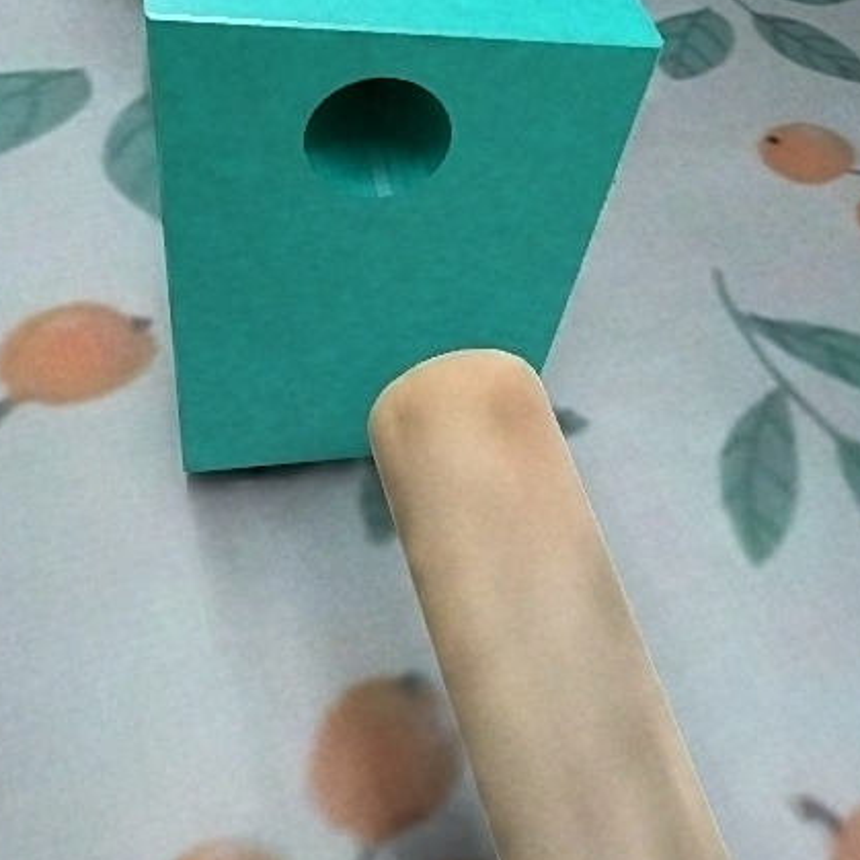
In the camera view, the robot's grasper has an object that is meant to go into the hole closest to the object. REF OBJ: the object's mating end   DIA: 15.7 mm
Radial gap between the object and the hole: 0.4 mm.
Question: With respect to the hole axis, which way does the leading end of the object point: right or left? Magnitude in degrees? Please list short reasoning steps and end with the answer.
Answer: Leading end at [441, 369]
30 mm back along its center line: [559, 705]
If it were straight, that would be at [526, 698]
The difference has a component of 32.0 px right
At about 13.57 px/mm, that's 32.0 / 13.57 = 2.4 mm
Its back end leans asin(2.4 / 30) = 5° that way, so its leading end points left
Answer: Left, 5 degrees
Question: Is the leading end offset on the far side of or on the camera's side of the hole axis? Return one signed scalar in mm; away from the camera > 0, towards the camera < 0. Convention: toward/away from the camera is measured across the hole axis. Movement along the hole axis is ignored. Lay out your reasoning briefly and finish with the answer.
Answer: Leading end at [441, 369], hole at [379, 140]
Gap along the axis ≈ 34.8 mm
Pushed straight in, it lands at [378, 125]
Its miss has a component of 15.1 px towards the camera
Scale that way ≈ 7.24 px/mm
Offset = 15.1 / 7.24 = 2.1 mm
Answer: -2.1
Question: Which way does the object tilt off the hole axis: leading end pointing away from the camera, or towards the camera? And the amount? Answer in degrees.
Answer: Towards, 13 degrees
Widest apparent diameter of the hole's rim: 149 px
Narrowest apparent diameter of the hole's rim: 118 px
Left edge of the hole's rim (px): [306, 157]
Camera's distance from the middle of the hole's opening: 11.1 cm
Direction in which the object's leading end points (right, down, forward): [-0.34, -0.86, 0.38]
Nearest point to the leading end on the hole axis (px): [441, 384]
